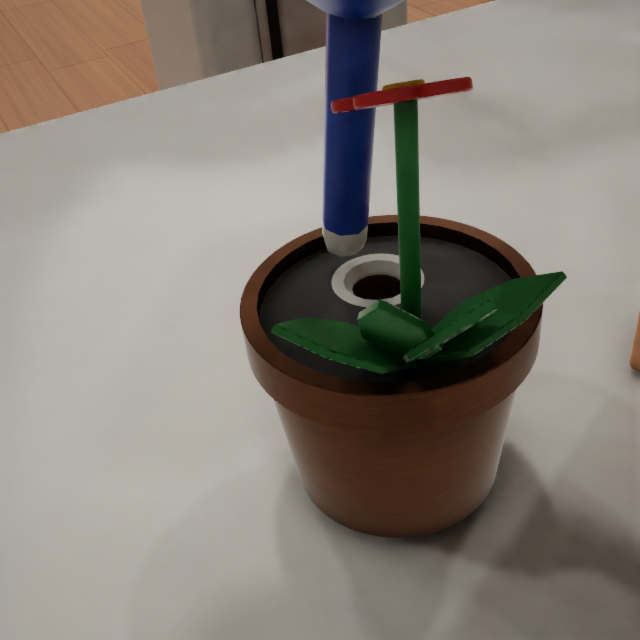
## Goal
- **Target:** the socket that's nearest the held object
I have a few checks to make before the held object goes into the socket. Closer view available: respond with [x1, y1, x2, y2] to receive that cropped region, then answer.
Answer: [210, 90, 490, 370]
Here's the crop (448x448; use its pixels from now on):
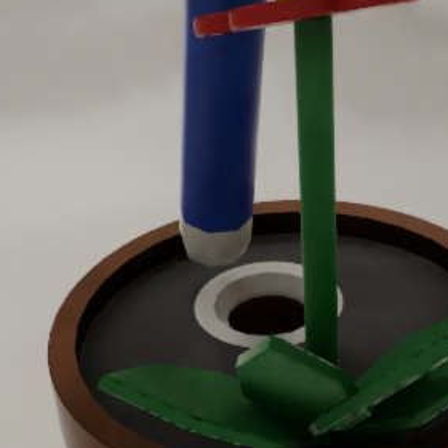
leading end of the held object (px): (214, 248)
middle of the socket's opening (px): (268, 303)
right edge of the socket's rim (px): (319, 299)
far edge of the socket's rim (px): (265, 274)
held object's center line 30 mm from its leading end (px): (222, 72)
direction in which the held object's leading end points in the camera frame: [-0.01, 0.72, 0.69]
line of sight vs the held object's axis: 51.6°
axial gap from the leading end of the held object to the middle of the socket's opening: 6.2 mm
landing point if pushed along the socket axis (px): (217, 283)
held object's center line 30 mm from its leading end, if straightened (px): (198, 62)
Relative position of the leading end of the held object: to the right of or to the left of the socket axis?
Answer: left
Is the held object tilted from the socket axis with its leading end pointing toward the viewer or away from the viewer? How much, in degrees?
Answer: away, 5.6°
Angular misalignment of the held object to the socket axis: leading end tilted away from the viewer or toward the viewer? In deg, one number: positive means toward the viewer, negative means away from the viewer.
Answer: -5.6
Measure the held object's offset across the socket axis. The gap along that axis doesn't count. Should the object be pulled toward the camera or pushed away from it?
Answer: pulled
